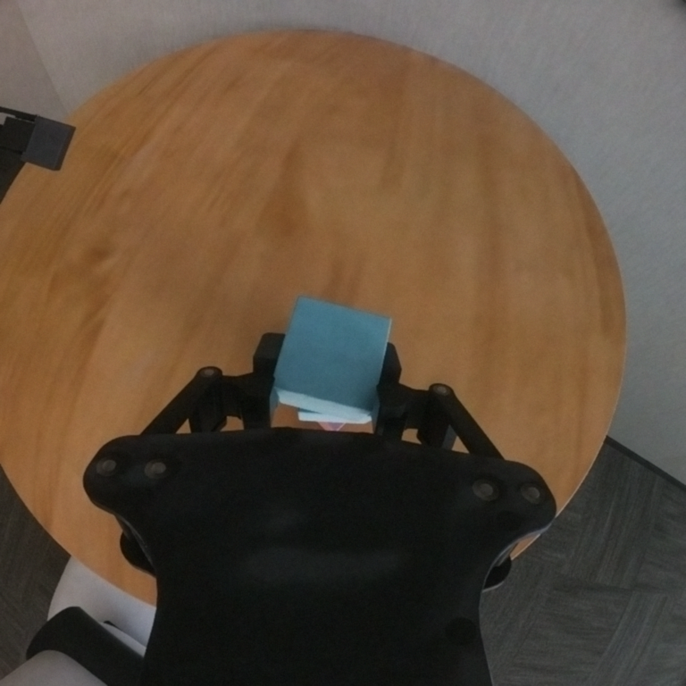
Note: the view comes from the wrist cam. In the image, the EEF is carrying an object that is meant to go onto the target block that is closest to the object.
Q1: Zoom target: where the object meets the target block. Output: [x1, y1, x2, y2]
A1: [220, 290, 380, 450]
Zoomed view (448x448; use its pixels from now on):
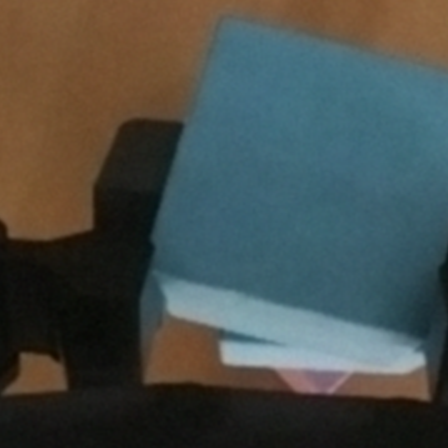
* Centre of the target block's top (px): (337, 239)
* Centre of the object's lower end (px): (306, 235)
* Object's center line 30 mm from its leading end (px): (318, 169)
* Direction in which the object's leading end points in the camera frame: [-0.08, 0.31, 0.95]

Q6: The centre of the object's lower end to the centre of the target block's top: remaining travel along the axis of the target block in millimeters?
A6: Can't tell exactly from nearly end-on: about 0 to 6 mm. A side view would settle it.
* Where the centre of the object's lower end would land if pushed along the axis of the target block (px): (305, 238)

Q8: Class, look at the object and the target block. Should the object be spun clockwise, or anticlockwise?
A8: anticlockwise

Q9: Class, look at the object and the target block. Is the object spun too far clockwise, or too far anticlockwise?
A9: clockwise

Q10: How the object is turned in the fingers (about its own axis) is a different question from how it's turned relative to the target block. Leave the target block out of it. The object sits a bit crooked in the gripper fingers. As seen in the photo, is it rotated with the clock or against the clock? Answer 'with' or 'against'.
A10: with
